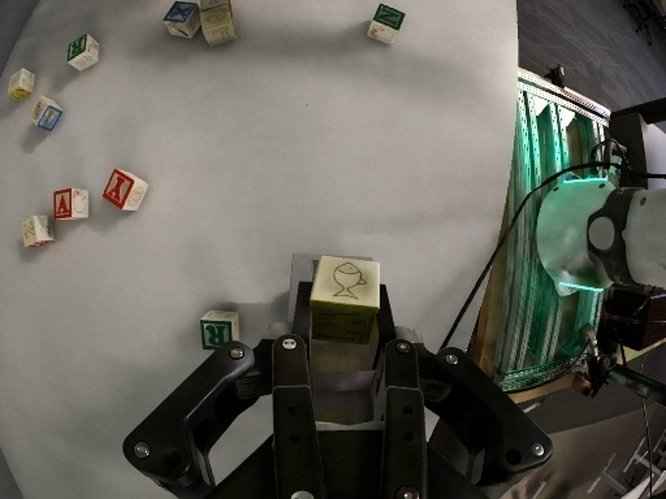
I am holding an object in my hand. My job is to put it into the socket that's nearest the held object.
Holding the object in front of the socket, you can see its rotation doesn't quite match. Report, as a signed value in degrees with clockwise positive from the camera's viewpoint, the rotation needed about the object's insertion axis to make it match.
-9 degrees
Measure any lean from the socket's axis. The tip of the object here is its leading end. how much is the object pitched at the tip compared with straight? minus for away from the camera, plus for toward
-8°
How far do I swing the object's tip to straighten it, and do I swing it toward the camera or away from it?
8°, toward the camera
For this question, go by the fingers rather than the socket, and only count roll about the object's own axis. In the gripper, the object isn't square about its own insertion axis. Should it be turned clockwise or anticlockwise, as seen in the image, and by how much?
anticlockwise, 6°
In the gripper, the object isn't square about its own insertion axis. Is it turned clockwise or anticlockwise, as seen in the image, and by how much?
clockwise, 6°
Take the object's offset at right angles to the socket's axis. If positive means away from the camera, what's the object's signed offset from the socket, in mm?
-8.8 mm
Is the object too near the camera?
Yes
